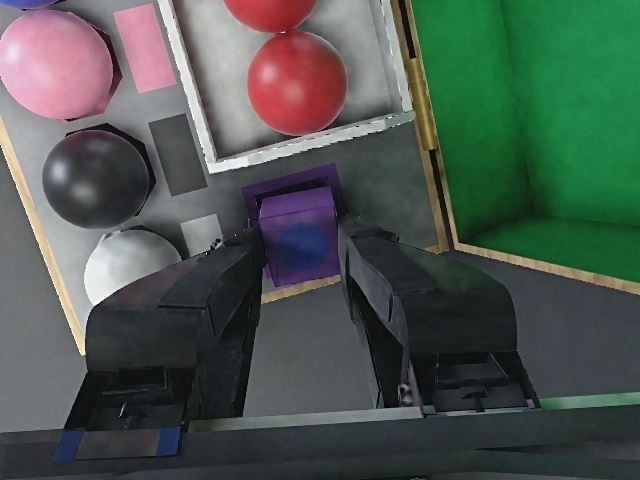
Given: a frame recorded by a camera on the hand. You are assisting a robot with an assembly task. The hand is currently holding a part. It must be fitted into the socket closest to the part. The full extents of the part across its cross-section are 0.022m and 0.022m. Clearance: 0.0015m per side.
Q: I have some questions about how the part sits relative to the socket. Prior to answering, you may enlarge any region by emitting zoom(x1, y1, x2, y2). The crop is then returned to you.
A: zoom(240, 130, 390, 280)
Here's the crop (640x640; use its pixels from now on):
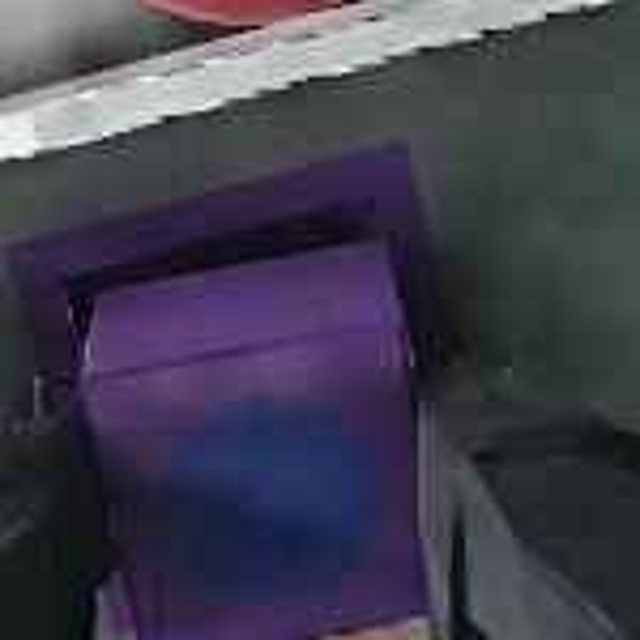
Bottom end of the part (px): (266,400)
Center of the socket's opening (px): (257,391)
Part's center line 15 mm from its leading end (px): (269,466)
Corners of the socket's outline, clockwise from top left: (59,277), (378,197), (448,501), (139,582)
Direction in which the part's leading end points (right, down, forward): [-0.04, -0.34, 0.94]
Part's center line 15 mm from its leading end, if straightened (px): (289,436)
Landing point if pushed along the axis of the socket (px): (260,390)
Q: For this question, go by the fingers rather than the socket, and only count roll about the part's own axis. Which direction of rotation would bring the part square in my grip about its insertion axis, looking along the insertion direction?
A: Clockwise
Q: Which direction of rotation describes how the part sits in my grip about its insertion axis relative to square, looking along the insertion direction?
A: Counterclockwise
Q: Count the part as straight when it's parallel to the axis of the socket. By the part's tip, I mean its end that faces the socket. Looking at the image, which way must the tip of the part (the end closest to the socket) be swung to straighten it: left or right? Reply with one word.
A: left
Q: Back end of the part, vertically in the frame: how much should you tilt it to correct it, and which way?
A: 8.1°, up
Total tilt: 9.7 degrees
